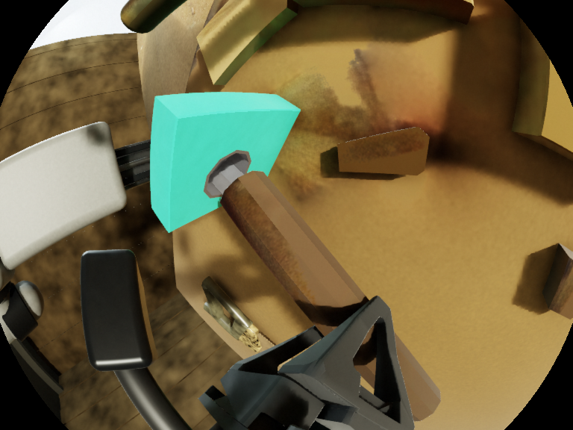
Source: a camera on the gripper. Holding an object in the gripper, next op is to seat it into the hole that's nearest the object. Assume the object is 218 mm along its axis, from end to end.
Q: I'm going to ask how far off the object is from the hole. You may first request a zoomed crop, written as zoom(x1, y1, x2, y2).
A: zoom(160, 130, 390, 360)
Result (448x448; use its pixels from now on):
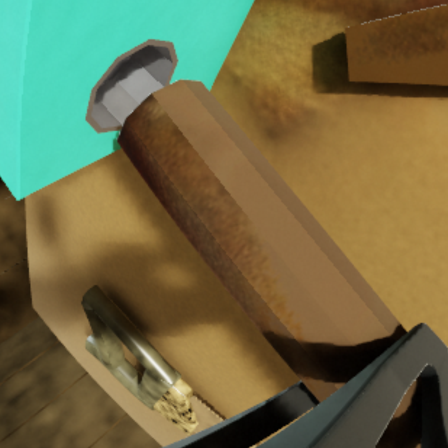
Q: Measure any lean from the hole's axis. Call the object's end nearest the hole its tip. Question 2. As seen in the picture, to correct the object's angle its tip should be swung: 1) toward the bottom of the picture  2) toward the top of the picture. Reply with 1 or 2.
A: 1
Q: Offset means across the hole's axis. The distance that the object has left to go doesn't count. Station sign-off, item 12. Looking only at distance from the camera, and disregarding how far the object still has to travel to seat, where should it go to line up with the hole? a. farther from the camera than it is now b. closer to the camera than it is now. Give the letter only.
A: b
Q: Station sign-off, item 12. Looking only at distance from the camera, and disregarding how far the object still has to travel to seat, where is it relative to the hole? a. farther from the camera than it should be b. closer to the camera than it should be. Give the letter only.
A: a
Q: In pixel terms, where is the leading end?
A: (160, 115)
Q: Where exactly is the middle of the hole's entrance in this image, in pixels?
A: (133, 88)
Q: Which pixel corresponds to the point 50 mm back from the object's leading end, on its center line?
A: (252, 232)
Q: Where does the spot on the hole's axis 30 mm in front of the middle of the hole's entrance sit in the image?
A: (191, 143)
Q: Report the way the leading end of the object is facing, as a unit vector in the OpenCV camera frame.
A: [-0.62, -0.76, 0.21]
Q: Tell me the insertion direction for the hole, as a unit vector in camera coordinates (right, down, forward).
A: [-0.72, -0.67, 0.20]
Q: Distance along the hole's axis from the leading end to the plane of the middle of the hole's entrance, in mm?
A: 14.3 mm
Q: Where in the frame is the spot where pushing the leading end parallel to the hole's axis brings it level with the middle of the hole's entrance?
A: (135, 90)
